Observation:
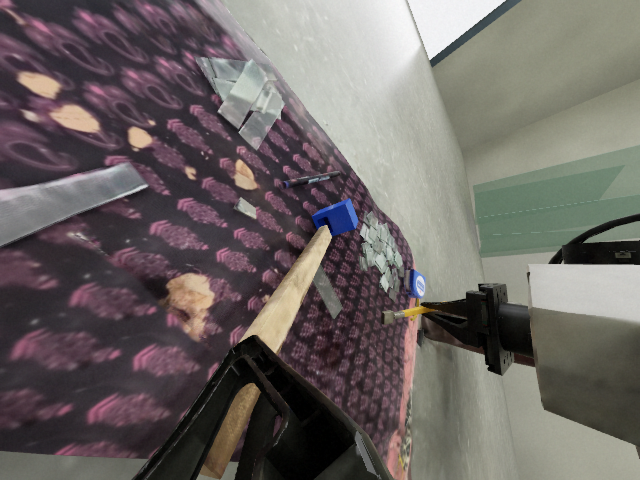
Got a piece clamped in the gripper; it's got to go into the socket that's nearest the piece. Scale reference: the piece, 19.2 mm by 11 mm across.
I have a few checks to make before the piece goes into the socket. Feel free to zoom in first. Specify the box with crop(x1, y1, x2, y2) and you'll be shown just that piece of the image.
crop(280, 180, 380, 280)
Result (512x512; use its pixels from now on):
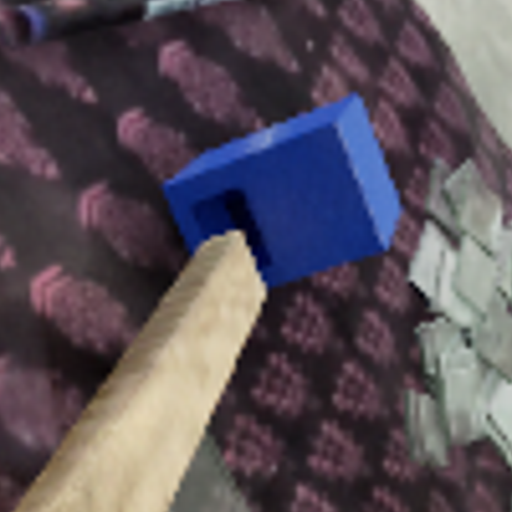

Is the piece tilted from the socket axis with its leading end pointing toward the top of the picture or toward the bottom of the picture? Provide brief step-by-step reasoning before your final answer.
Leading end at (235, 268)
50 mm back along its center line: (188, 350)
If it were straight, that would be at (178, 343)
The difference has a component of 5.5 px toward the bottom of the picture
At about 4.21 px/mm, that's 5.5 / 4.21 = 1.3 mm
Its back end leans asin(1.3 / 50) = 1° that way, so its leading end points toward the top of the picture
So: up

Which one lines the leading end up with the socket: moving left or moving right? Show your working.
Leading end at (235, 268), socket at (231, 234)
Gap along the axis ≈ 18.5 mm
Pushed straight in, it lands at (251, 246)
Its miss has a component of 20.0 px right
Scale that way ≈ 3.48 px/mm
Offset = 20.0 / 3.48 = 5.7 mm
So: left

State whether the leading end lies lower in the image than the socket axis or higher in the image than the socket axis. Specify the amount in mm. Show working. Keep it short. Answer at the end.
Leading end at (235, 268), socket at (231, 234)
Gap along the axis ≈ 18.5 mm
Pushed straight in, it lands at (251, 246)
Its miss has a component of 10.1 px toward the bottom of the picture
Scale that way ≈ 3.39 px/mm
Offset = 10.1 / 3.39 = 3.0 mm
So: 3.0 mm lower

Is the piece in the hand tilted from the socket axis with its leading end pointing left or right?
left
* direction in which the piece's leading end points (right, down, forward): [0.23, -0.39, 0.89]
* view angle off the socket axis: 23°
